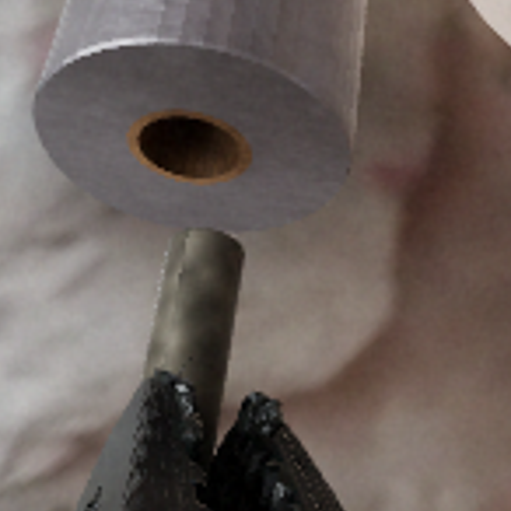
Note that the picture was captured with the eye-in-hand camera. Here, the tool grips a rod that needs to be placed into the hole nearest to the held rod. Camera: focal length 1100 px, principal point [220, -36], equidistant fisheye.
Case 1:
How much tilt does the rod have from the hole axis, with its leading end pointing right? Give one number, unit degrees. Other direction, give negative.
0

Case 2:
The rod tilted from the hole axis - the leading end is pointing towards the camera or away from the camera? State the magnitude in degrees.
2 degrees away

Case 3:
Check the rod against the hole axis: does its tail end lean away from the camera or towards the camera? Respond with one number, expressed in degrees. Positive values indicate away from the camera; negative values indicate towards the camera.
-2

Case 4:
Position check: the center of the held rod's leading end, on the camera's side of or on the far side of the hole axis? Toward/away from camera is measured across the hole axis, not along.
Far side

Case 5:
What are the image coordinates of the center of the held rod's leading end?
[207, 246]

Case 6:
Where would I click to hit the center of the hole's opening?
[189, 148]

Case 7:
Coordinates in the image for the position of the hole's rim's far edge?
[184, 177]

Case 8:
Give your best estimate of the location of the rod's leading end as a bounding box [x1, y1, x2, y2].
[168, 225, 245, 267]

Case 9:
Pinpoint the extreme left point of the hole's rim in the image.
[137, 138]

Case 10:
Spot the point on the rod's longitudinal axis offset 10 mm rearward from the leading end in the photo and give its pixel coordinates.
[196, 308]

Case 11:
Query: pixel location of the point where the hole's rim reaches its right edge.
[241, 158]

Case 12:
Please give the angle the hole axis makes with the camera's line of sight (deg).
55

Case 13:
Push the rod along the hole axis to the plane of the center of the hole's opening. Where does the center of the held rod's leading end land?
[222, 163]
